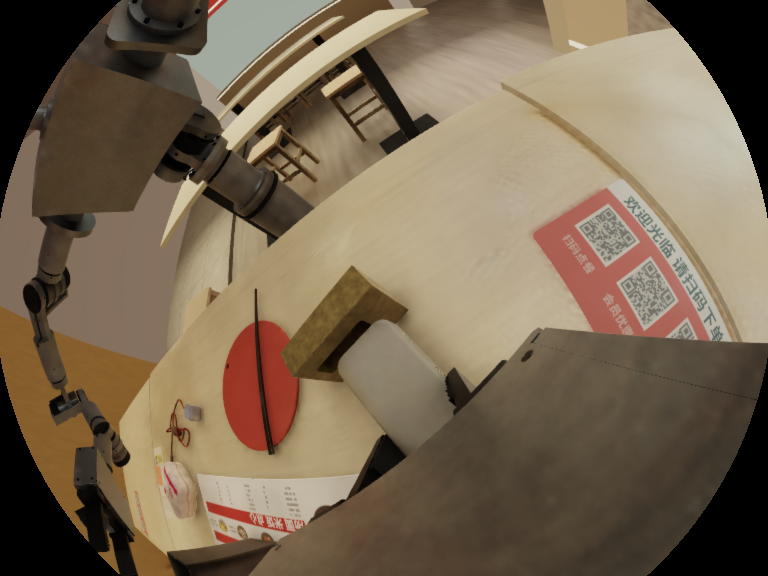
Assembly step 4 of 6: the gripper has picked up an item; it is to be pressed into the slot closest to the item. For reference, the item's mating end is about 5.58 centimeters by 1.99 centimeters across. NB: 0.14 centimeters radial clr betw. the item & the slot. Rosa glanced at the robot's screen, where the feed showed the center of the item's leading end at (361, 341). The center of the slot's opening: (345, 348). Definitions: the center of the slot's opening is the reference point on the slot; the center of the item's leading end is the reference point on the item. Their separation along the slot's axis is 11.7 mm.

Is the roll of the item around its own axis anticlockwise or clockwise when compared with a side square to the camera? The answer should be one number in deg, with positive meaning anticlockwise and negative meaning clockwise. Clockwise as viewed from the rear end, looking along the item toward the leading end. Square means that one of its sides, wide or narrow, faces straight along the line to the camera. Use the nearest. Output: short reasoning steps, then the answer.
Across its leading end, its midline runs from (342, 361) to (381, 320)
Square to the camera, that would run from (339, 360) to (384, 323)
So it's rolled about 16° anticlockwise
=> 16
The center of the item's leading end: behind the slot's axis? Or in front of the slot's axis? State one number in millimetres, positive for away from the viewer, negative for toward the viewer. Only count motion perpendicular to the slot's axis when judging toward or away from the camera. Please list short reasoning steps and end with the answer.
Leading end at (361, 341), slot at (345, 348)
Gap along the axis ≈ 11.7 mm
Pushed straight in, it lands at (353, 331)
Its miss has a component of 8.5 px toward the viewer
Scale that way ≈ 0.66 px/mm
Offset = 8.5 / 0.66 = 12.9 mm
=> -12.9
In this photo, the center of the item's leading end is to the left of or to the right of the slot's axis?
right
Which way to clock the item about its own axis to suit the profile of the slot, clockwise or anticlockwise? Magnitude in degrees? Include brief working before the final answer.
Across its leading end, its midline runs from (342, 361) to (381, 320)
Matched to the slot, that would run from (343, 361) to (381, 320)
So it's rolled about 2° clockwise
=> 2° anticlockwise
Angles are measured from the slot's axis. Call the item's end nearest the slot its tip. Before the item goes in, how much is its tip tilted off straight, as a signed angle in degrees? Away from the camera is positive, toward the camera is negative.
-5°
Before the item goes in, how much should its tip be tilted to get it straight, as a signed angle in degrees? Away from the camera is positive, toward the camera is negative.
+5°
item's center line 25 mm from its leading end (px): (382, 365)
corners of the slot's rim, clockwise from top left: (360, 319), (375, 326), (332, 373), (315, 371)
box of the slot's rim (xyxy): [315, 319, 375, 373]
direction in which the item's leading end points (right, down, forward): [-0.62, -0.61, 0.50]
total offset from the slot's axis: 18.9 mm
